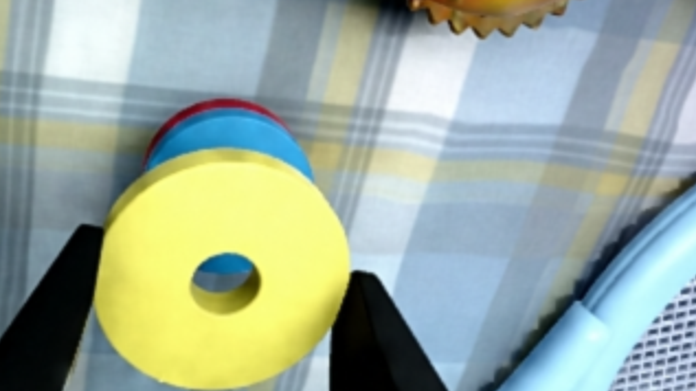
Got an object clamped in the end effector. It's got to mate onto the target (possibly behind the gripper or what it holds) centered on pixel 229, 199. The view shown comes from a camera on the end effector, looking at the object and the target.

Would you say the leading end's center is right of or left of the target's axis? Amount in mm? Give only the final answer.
4.8 mm left
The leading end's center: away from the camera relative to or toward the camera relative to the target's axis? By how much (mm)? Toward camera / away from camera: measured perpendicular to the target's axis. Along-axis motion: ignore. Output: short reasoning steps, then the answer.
Leading end at (220, 262), target at (229, 199)
Gap along the axis ≈ 44.0 mm
Pushed straight on, it lands at (203, 170)
Its miss has a component of 34.2 px toward the camera
Scale that way ≈ 3.67 px/mm
Offset = 34.2 / 3.67 = 9.3 mm
Answer: 9.3 mm toward
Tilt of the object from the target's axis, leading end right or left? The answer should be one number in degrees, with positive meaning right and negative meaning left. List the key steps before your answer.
Leading end at (220, 262)
10 mm back along its center line: (227, 292)
If it were straight, that would be at (225, 293)
The difference has a component of 2.2 px right
At about 6.06 px/mm, that's 2.2 / 6.06 = 0.4 mm
Its tail end leans asin(0.4 / 10) = 2° that way, so its leading end points left
Answer: -2
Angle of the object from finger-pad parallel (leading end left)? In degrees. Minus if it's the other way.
0
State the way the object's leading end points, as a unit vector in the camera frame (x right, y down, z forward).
[-0.17, -0.35, 0.92]
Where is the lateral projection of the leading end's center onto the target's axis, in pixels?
(254, 299)
